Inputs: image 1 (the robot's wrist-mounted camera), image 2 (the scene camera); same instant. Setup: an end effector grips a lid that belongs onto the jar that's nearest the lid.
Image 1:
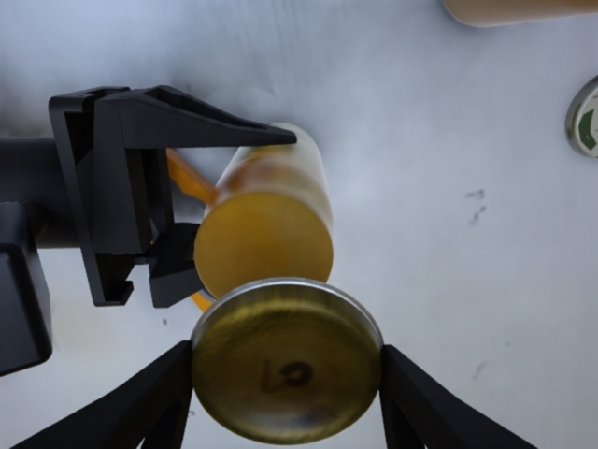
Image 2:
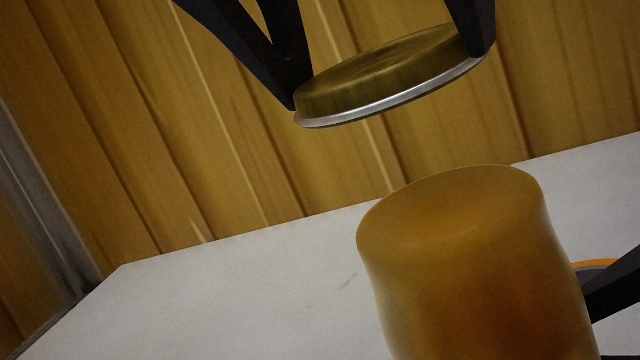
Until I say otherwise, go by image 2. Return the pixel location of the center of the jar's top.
[439, 199]
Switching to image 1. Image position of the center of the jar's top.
[263, 263]
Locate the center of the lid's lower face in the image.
[287, 357]
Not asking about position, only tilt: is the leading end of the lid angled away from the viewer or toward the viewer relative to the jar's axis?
Away
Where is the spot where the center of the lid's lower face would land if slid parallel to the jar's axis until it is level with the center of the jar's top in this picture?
[289, 298]
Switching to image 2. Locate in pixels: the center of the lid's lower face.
[390, 87]
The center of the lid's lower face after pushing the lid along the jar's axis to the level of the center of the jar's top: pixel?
[423, 182]
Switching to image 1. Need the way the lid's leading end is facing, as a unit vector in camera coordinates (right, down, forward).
[-0.01, -0.39, 0.92]
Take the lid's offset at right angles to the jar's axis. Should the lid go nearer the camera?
Yes
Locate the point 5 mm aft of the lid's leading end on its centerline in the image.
[286, 369]
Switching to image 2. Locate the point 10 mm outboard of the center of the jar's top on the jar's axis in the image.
[428, 167]
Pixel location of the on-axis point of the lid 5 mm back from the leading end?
[384, 71]
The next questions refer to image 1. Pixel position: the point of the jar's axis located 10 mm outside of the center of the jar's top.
[260, 278]
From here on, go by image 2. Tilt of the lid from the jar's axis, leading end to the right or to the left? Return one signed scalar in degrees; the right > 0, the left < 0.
+1
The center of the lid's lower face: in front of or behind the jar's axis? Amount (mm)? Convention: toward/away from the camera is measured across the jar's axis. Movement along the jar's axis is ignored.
Behind, 17.6 mm
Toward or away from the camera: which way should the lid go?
Toward the camera
